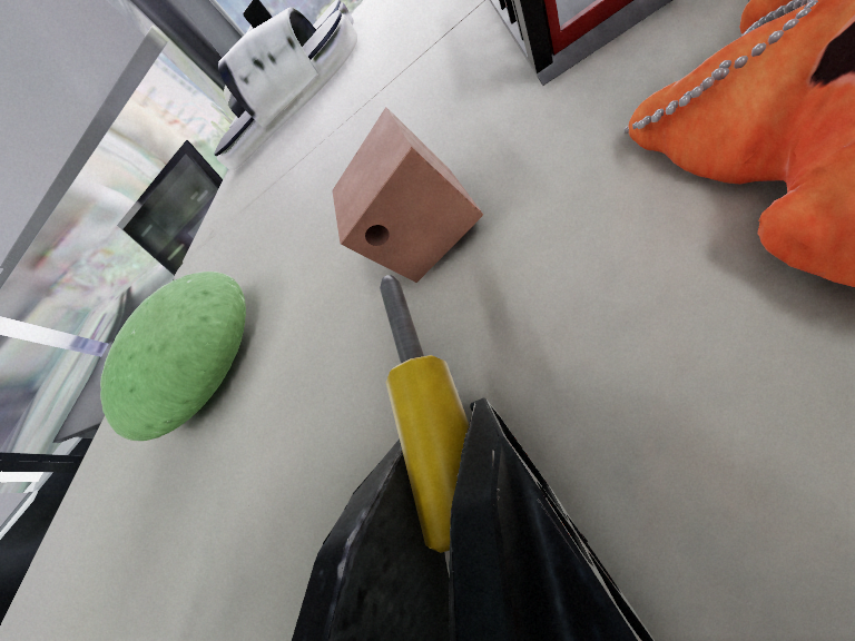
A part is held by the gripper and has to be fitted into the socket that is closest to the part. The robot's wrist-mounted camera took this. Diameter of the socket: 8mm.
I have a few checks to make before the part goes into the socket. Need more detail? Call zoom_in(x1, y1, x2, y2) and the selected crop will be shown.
zoom_in(260, 190, 470, 400)
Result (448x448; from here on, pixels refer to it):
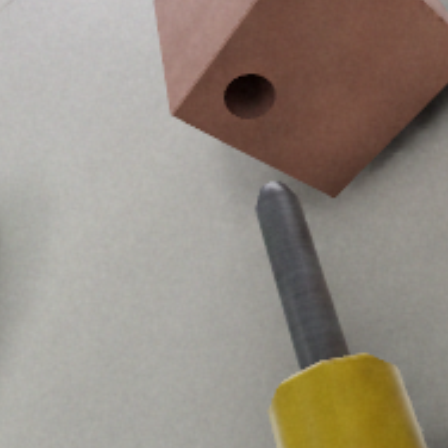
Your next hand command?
Swing the part's back end 9° toward the viewer, pivoting on its leading end. Then guide it straight in.
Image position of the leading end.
(272, 189)
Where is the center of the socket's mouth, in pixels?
(250, 97)
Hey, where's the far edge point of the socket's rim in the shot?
(256, 118)
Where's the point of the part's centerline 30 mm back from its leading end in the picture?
(335, 397)
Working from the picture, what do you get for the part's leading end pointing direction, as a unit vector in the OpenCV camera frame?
[-0.30, -0.83, 0.47]
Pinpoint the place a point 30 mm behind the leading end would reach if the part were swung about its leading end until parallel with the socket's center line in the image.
(327, 380)
